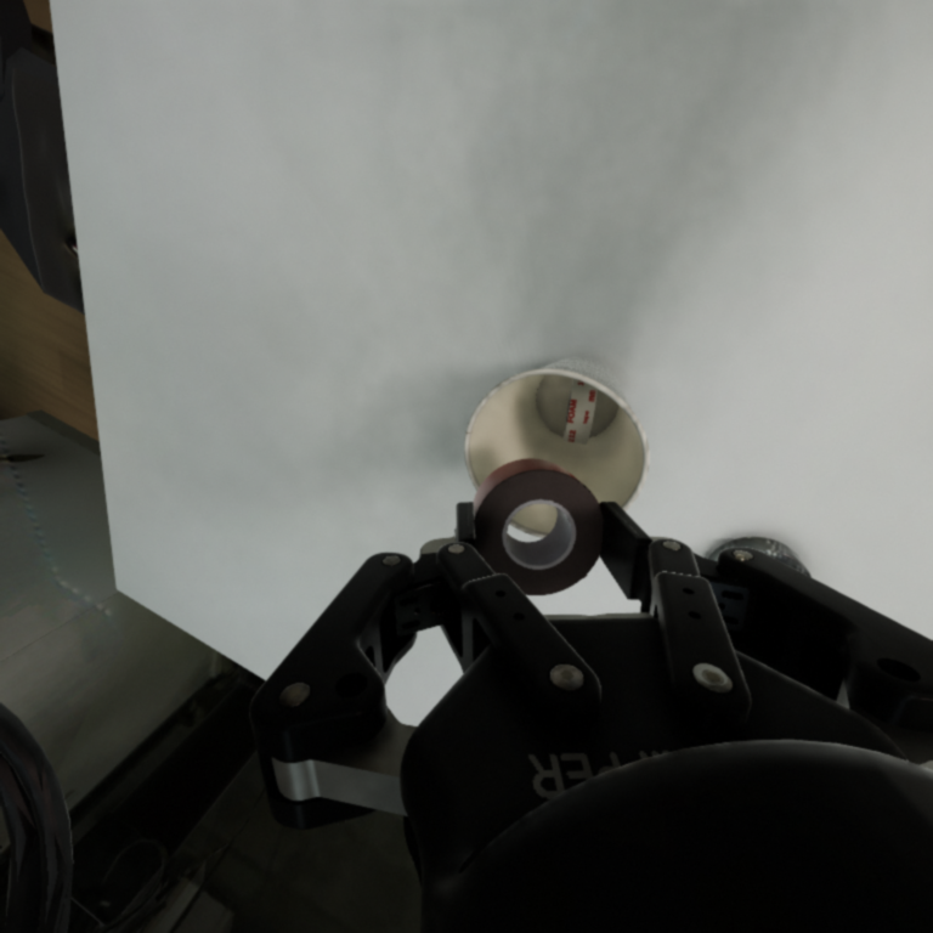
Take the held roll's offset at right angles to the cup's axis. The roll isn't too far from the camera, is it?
Yes, it is.
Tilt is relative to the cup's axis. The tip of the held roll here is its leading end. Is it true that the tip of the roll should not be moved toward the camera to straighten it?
No
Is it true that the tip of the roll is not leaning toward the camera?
Yes
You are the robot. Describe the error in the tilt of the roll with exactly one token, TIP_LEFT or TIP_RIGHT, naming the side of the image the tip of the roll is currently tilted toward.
TIP_LEFT
